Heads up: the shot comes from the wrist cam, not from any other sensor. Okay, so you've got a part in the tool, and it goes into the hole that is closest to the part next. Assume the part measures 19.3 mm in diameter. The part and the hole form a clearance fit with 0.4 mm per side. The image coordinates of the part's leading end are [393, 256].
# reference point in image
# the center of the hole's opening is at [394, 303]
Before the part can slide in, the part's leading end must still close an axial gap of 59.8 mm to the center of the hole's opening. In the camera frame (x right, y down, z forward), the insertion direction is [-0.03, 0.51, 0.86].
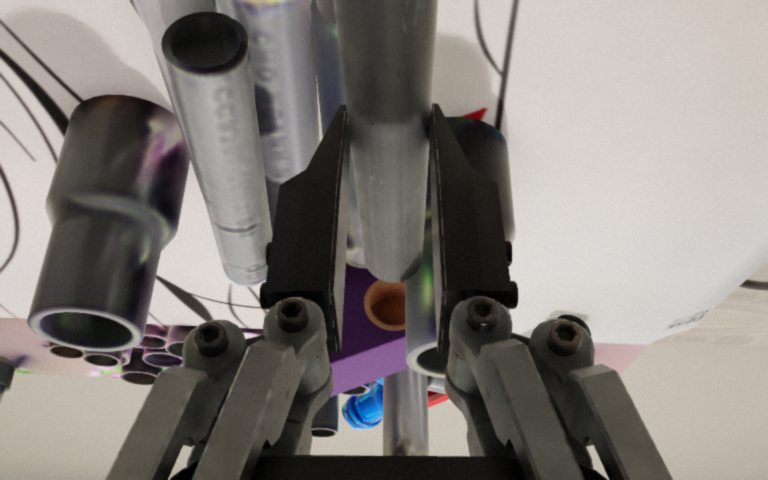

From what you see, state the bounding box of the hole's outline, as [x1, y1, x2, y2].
[369, 281, 418, 325]

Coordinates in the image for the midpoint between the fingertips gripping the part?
[389, 109]

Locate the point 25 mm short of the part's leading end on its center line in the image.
[392, 222]

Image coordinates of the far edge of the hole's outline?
[396, 281]

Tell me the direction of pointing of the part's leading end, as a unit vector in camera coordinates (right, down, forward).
[0.02, 0.43, 0.90]

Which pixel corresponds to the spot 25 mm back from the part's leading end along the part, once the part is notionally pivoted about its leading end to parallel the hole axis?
[396, 214]

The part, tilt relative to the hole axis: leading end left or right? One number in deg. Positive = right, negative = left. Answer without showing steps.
3

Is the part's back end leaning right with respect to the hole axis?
no

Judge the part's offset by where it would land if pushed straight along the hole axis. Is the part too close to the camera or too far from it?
Too close

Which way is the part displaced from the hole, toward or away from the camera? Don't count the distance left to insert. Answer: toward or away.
toward

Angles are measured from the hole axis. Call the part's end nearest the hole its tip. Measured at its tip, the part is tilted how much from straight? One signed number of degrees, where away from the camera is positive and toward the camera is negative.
+6°

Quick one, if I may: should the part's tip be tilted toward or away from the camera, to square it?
Toward
